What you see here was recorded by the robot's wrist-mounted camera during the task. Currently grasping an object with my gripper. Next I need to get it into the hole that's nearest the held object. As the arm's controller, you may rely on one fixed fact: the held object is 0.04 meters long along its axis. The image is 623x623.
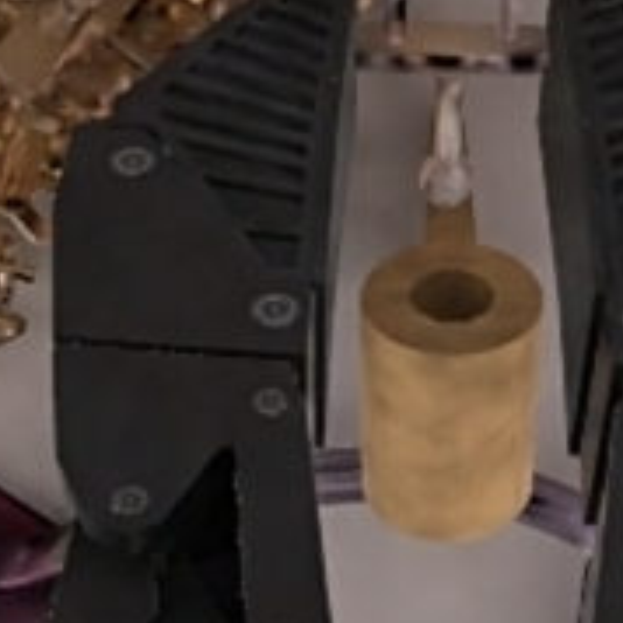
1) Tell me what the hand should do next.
Tilt the object's back end 5° further from the camera, pivoting on its leading end. Move the object 18 mm nearer to the camera. Then push it straight in.
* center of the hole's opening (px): (451, 295)
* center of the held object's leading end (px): (446, 198)
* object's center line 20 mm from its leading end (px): (450, 89)
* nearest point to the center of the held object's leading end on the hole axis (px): (452, 276)
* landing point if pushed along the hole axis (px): (445, 218)
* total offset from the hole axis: 18 mm
